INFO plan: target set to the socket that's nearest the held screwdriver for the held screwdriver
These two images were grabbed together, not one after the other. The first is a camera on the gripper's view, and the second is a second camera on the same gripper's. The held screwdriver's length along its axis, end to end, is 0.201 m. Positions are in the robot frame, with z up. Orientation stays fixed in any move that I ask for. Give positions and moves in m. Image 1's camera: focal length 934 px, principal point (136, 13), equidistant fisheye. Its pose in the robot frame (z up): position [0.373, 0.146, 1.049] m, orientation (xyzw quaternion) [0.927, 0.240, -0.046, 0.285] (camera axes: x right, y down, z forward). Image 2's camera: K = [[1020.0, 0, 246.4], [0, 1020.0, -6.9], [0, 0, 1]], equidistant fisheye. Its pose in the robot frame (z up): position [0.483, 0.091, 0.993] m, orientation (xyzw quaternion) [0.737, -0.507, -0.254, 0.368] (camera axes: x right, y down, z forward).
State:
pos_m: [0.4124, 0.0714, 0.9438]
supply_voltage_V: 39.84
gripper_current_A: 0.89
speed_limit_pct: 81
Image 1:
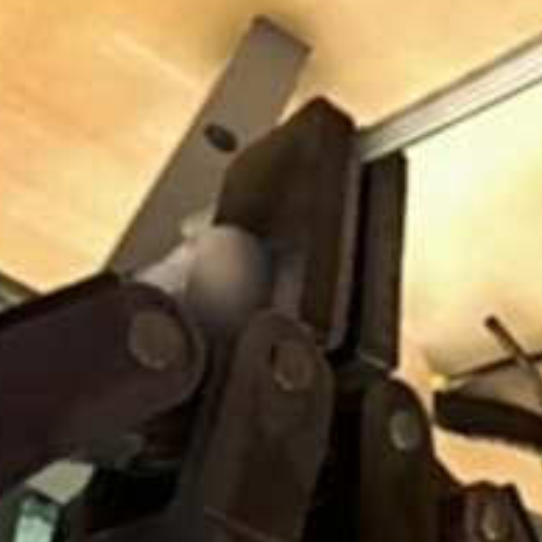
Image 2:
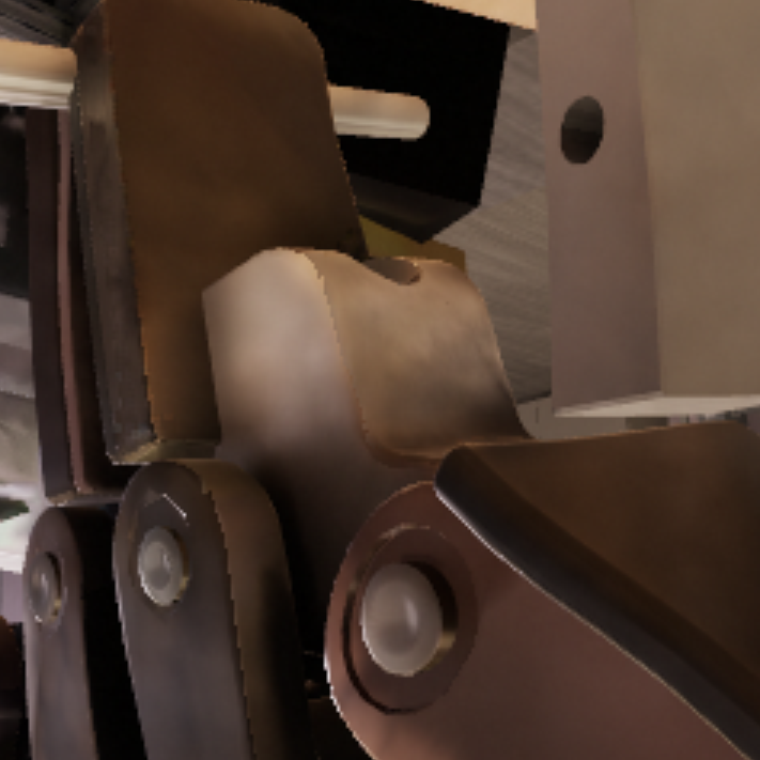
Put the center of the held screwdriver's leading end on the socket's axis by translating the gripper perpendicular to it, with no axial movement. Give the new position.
[0.4122, 0.0714, 0.9411]
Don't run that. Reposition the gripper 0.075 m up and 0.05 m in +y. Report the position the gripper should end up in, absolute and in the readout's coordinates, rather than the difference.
[0.4124, 0.1214, 1.0188]
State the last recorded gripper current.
0.89 A
